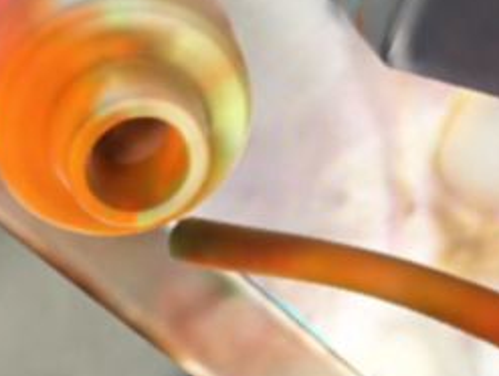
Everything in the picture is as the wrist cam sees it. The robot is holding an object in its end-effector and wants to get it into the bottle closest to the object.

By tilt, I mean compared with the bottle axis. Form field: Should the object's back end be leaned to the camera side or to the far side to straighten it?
The back end should be leaned 3° to the far side.
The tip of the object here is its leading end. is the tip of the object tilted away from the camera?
yes
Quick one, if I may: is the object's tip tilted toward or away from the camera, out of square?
Away
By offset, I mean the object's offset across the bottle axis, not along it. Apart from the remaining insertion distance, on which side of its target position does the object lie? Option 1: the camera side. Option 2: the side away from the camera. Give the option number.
2
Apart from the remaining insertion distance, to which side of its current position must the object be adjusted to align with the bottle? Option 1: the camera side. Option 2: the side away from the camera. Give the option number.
1
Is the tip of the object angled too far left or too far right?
Too far left
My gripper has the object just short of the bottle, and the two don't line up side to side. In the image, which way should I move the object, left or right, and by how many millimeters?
Left, 2.8 mm
